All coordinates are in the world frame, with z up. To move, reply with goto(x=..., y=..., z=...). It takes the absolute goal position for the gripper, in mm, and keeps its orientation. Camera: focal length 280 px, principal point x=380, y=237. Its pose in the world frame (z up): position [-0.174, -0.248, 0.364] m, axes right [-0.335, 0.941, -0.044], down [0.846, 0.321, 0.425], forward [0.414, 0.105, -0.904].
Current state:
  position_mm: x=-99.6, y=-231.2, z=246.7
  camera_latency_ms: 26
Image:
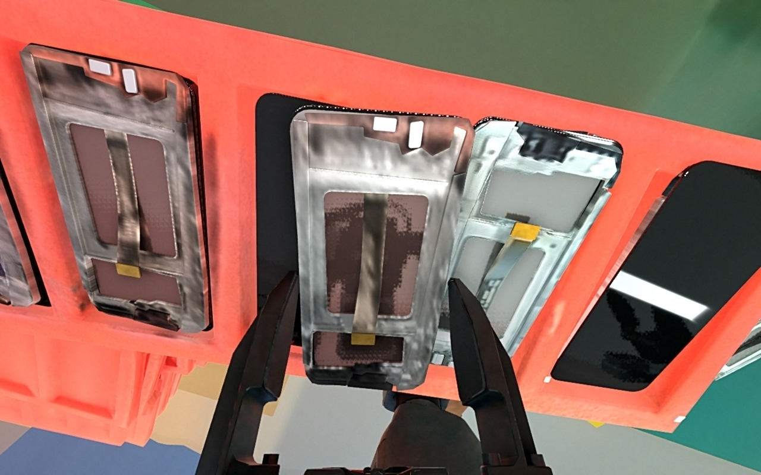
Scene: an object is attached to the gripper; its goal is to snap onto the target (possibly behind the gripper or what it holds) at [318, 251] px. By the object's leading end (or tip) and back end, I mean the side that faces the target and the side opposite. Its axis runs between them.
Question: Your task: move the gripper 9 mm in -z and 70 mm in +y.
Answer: goto(x=-99.6, y=-161.2, z=237.7)
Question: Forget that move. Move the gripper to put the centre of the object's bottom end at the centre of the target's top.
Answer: goto(x=-91.4, y=-264.0, z=223.2)
